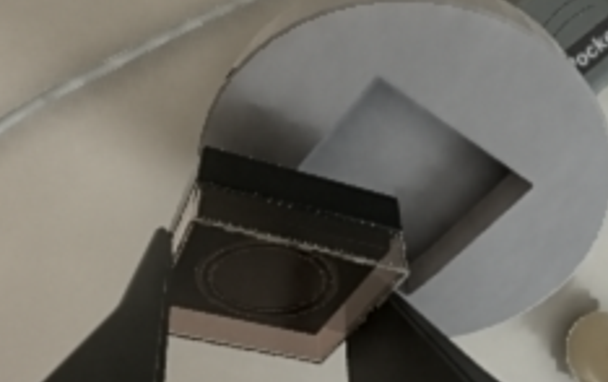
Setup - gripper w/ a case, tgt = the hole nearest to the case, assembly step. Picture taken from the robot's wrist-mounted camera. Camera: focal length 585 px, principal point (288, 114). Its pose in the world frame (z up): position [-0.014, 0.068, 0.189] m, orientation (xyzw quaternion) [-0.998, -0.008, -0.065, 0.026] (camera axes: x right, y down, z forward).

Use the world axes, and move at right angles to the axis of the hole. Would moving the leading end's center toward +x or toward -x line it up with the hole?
+x

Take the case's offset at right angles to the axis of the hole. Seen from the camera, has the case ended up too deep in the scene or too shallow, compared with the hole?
Too deep

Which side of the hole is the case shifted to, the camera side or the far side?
The far side, 4.8 mm.

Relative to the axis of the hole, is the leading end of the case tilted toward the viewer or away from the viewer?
Toward

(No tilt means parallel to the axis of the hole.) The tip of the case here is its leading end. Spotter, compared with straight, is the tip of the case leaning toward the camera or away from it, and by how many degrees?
Toward the camera, 15.0°

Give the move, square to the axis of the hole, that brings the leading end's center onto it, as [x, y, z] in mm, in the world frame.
[25.7, 1.2, 8.3]

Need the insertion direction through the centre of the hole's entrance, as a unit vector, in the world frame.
[0.24, 0.50, -0.83]

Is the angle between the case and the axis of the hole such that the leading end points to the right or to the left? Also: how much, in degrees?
Left, 7.7 degrees

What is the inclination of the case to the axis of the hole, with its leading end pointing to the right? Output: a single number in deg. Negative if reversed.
-7.7

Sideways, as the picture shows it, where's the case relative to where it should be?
Too far left

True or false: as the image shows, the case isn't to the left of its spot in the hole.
False

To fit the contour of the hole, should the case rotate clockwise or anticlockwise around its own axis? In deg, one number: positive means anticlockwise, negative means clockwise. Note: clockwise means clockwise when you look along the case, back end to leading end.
-11.7

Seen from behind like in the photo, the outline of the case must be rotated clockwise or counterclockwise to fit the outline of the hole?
clockwise

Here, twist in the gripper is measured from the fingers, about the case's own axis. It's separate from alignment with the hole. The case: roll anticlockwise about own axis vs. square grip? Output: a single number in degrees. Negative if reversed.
-0.3
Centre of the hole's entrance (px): (394, 197)
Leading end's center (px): (269, 228)
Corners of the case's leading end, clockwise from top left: (203, 141), (399, 195), (320, 294), (155, 258)
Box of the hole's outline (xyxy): [265, 74, 536, 298]
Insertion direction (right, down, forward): [0.14, -0.45, 0.88]
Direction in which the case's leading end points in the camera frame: [0.02, -0.68, 0.74]
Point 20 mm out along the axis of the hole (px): (396, 255)
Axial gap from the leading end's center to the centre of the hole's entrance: 11.2 mm
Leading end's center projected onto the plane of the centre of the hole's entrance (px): (277, 199)
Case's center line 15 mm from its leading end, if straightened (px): (257, 276)
